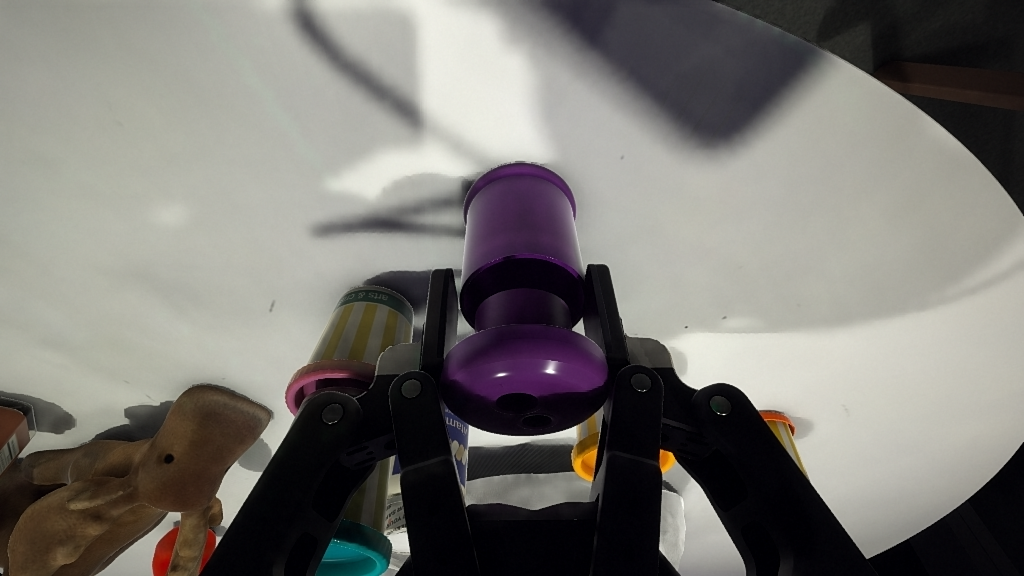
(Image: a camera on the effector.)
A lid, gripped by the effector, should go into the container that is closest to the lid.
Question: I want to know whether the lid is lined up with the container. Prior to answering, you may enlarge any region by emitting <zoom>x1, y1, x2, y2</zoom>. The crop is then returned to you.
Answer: <zoom>380, 160, 700, 480</zoom>
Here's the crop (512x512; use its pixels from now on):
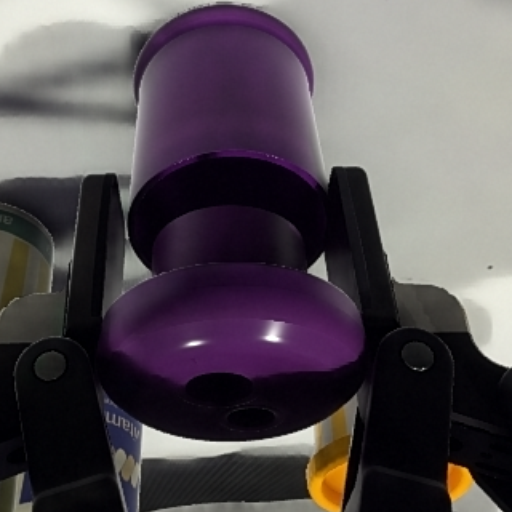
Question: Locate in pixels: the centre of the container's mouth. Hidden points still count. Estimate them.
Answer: (230, 230)
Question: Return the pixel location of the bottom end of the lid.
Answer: (228, 253)
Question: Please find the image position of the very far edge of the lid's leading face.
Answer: (230, 294)
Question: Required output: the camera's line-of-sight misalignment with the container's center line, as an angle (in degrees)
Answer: 46°
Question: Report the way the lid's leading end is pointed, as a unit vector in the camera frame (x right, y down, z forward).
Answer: [-0.01, -0.77, 0.64]
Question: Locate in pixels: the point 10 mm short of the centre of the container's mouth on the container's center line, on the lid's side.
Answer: (232, 266)
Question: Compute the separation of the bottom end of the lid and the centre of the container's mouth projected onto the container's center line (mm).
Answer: 11.0 mm
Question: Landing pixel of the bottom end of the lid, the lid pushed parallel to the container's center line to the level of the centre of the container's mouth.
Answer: (226, 213)
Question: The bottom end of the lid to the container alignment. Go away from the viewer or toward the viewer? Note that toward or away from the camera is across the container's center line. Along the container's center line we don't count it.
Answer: away
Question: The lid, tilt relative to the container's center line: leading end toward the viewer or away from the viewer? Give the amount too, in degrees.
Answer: toward, 7°
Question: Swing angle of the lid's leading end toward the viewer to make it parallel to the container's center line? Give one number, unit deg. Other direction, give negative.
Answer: -7
